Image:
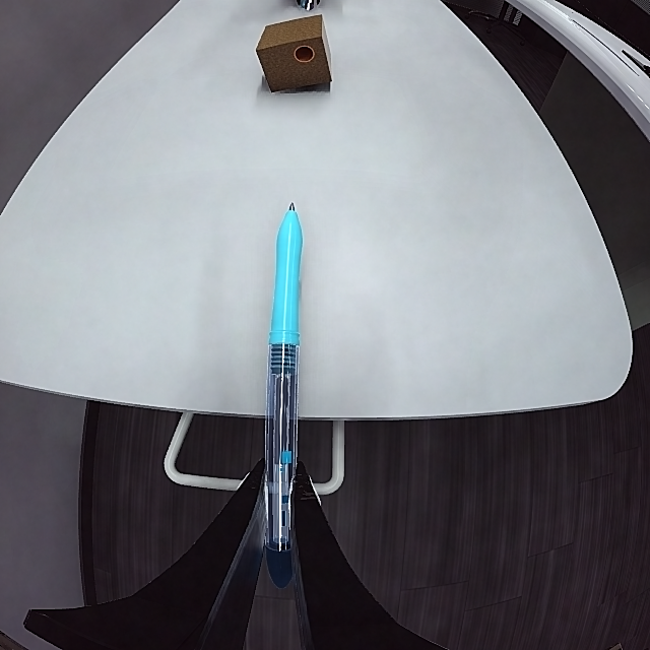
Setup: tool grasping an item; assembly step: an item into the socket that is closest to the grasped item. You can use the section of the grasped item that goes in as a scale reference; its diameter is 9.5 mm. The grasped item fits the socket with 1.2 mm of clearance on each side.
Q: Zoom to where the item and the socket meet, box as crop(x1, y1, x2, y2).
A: crop(190, 0, 480, 290)
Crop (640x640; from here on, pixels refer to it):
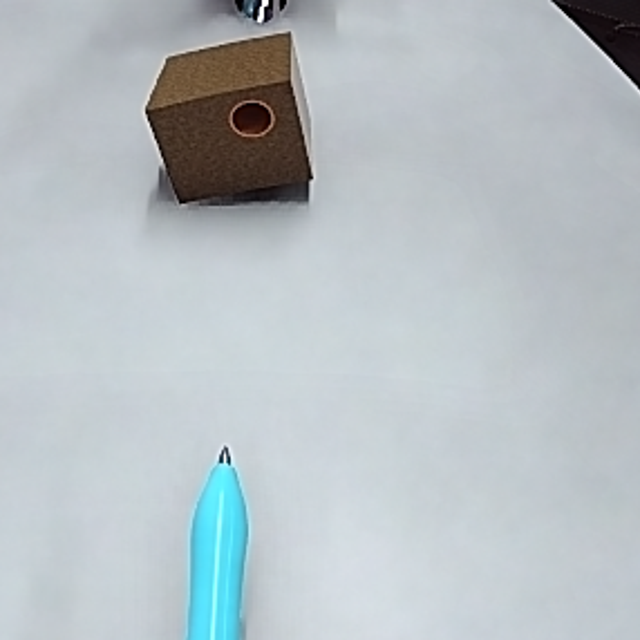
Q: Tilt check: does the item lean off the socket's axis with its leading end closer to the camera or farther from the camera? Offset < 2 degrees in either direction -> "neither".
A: Closer
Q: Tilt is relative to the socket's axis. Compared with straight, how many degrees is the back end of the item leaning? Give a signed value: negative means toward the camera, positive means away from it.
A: +8°
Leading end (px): [225, 446]
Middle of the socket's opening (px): [251, 118]
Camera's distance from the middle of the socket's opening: 24.8 cm
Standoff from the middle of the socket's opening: 143 mm
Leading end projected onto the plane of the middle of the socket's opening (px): [253, 119]
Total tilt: 8 degrees
